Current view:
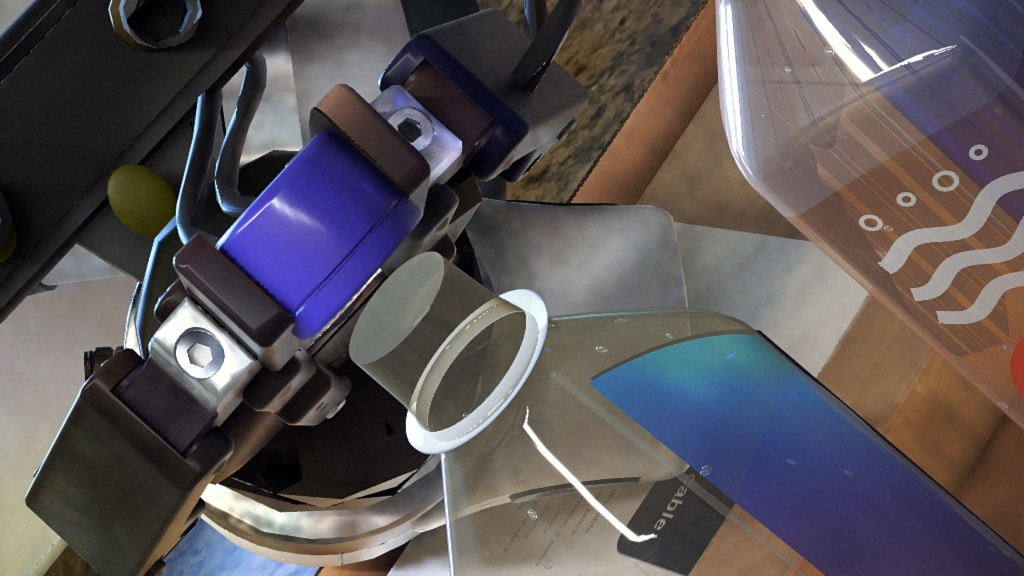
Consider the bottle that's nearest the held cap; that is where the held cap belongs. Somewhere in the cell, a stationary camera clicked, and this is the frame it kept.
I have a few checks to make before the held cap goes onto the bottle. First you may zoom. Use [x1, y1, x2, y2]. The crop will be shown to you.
[260, 140, 550, 430]
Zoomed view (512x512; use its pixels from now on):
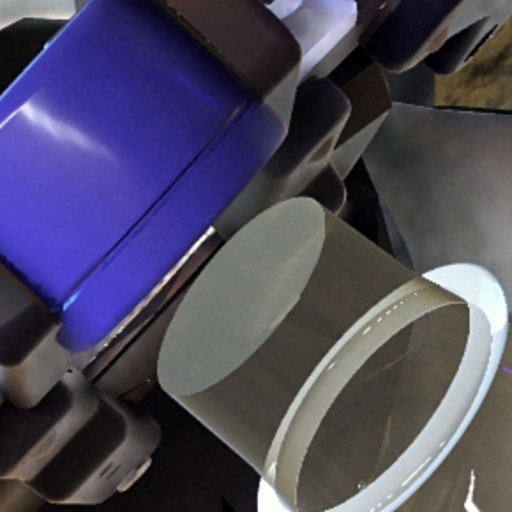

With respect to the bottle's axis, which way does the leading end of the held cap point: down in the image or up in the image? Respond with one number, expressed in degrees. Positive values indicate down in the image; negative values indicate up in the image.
4

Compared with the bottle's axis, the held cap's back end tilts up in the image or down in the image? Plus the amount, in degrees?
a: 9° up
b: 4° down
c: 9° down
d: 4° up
d

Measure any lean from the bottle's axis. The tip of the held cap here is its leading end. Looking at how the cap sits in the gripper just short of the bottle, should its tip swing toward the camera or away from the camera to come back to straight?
Its tip should swing 19° away from the camera.

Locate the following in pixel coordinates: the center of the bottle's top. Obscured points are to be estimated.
(240, 295)

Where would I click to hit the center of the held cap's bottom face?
(184, 243)

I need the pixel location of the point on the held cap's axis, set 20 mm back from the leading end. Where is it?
(26, 98)

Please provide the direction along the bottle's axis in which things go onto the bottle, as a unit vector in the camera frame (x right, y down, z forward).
[0.70, 0.58, 0.42]

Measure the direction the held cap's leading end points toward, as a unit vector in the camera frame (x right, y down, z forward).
[0.73, 0.68, 0.10]

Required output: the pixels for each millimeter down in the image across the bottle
10.6

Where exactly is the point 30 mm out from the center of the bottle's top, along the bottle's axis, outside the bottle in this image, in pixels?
(4, 106)

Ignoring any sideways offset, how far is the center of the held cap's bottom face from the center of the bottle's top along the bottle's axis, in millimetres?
7.7 mm

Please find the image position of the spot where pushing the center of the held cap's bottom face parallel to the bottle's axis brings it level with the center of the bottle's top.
(243, 290)
